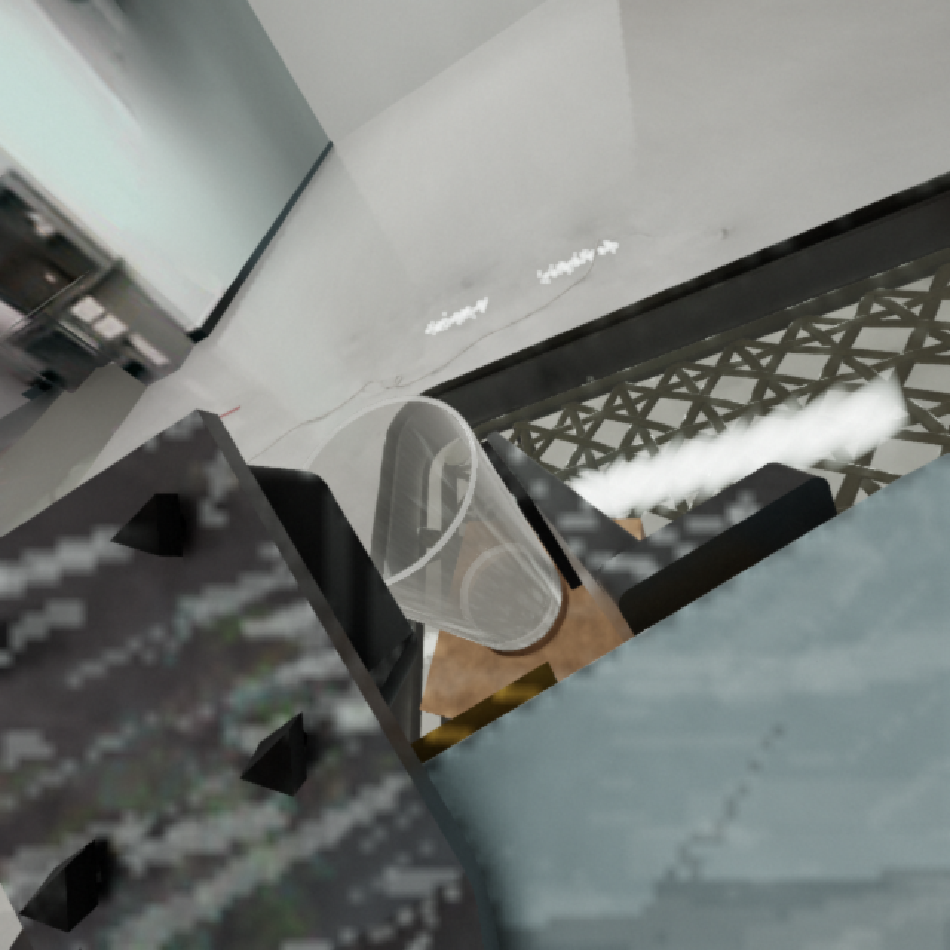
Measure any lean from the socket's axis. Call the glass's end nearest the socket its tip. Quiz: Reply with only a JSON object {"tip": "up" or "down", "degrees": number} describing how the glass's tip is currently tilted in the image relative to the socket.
{"tip": "up", "degrees": 7.3}

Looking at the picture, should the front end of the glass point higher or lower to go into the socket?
lower

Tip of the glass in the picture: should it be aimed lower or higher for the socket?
lower

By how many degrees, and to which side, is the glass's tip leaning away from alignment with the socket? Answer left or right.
3.6 degrees, left
